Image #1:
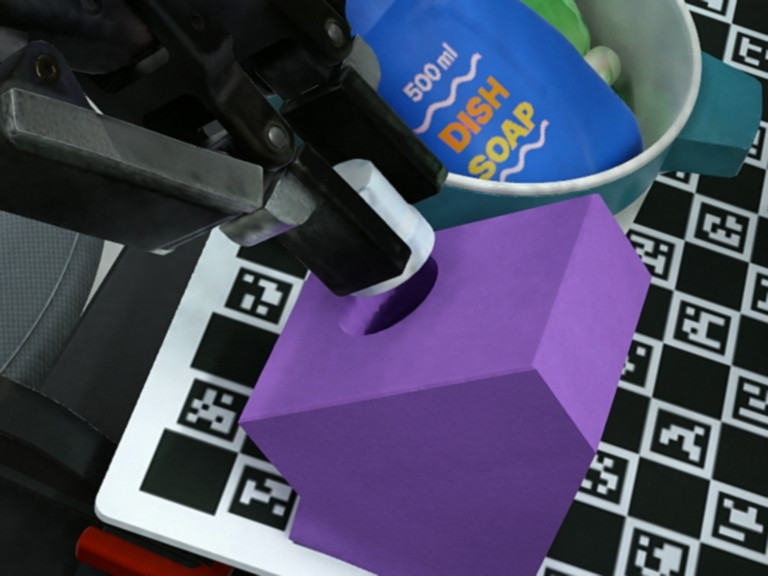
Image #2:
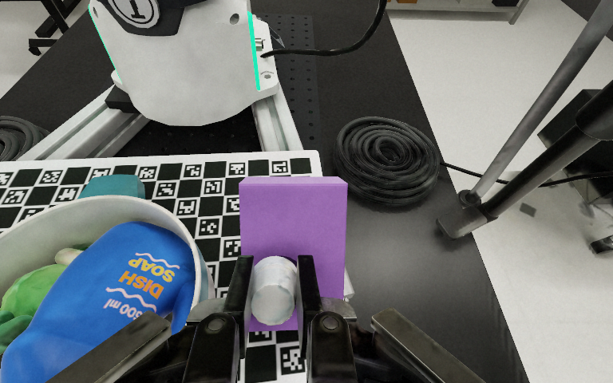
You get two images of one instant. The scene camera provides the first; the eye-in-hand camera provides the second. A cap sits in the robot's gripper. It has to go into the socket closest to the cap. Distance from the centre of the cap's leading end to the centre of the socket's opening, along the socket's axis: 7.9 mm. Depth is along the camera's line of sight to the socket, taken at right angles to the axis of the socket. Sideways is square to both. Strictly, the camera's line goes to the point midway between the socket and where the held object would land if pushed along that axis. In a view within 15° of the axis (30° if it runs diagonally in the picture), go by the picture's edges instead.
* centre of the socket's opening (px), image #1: (387, 293)
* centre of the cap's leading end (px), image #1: (388, 260)
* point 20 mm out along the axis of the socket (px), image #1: (343, 233)
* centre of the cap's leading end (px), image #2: (274, 279)
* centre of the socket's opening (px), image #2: (279, 279)
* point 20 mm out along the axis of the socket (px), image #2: (278, 301)
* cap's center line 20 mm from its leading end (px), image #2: (273, 300)
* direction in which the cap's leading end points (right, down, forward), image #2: [-0.08, -0.14, 0.99]
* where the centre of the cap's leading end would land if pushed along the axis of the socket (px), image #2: (275, 272)
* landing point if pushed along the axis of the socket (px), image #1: (406, 283)
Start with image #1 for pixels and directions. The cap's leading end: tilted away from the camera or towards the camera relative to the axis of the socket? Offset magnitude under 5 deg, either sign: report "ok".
ok
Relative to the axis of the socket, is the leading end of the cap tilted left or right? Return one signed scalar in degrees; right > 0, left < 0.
-1.4
